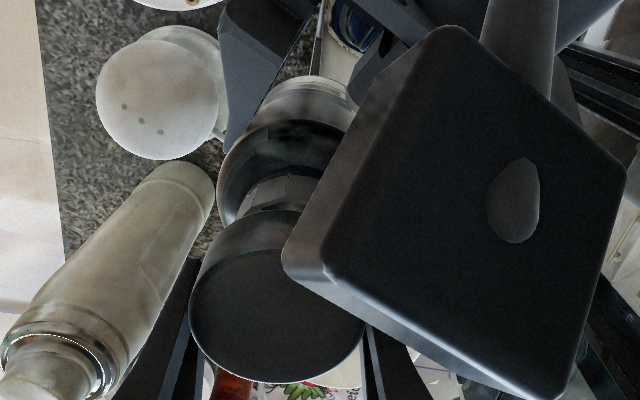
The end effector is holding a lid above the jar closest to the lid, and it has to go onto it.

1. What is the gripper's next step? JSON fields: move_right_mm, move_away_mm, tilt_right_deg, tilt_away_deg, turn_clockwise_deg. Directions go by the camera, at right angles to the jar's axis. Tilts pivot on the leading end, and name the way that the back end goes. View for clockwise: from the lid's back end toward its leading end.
{"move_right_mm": 2.0, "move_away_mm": -1.8, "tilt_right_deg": -3, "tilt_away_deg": 1, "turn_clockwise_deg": 0}
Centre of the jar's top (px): (292, 255)
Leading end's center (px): (282, 276)
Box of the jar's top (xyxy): [227, 198, 356, 304]
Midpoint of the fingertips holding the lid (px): (282, 264)
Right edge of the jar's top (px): (355, 264)
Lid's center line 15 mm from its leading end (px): (279, 310)
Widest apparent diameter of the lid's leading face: 156 px
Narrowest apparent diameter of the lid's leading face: 126 px
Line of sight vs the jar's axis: 35.6°
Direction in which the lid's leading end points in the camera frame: [-0.03, -0.46, 0.89]
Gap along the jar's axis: 8.7 mm
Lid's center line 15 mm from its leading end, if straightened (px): (276, 310)
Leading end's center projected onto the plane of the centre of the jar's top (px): (285, 259)
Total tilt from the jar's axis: 3.4°
